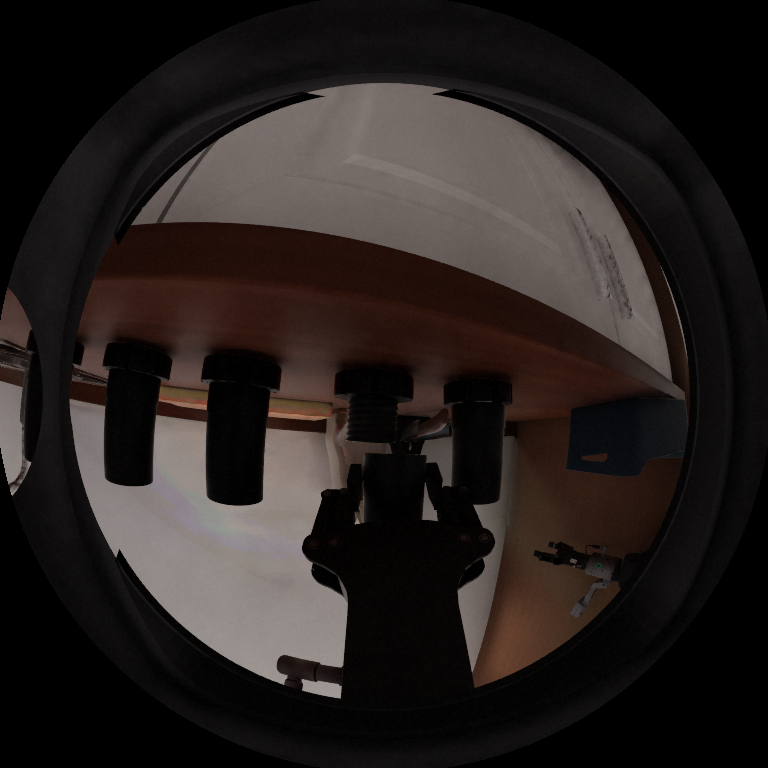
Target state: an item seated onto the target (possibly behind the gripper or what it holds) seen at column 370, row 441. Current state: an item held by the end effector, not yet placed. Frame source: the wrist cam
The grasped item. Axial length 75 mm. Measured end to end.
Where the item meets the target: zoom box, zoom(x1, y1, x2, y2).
zoom(330, 390, 520, 580)
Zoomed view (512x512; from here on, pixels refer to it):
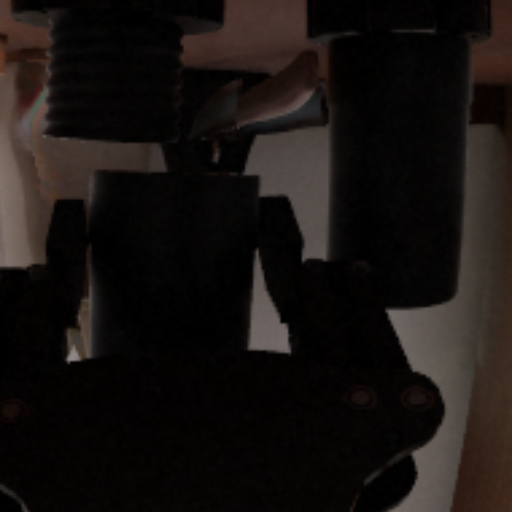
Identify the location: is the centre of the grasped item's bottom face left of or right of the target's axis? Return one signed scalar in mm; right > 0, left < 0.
17
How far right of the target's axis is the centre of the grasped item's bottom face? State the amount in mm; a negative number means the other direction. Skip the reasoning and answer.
17
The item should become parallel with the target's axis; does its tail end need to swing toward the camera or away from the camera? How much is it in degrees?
Away, 4°
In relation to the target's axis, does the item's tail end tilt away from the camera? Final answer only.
No
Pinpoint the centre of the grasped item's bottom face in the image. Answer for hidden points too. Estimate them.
(175, 172)
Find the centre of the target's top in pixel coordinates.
(110, 139)
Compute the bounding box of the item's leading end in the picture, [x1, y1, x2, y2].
[91, 169, 259, 174]
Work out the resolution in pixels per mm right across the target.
3.9
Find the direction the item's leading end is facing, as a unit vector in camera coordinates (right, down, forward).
[0.04, -0.97, 0.25]
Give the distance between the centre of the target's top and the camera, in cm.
18.7 cm
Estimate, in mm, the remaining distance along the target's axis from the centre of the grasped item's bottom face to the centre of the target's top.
8 mm
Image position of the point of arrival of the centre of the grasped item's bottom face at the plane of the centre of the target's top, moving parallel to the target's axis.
(177, 142)
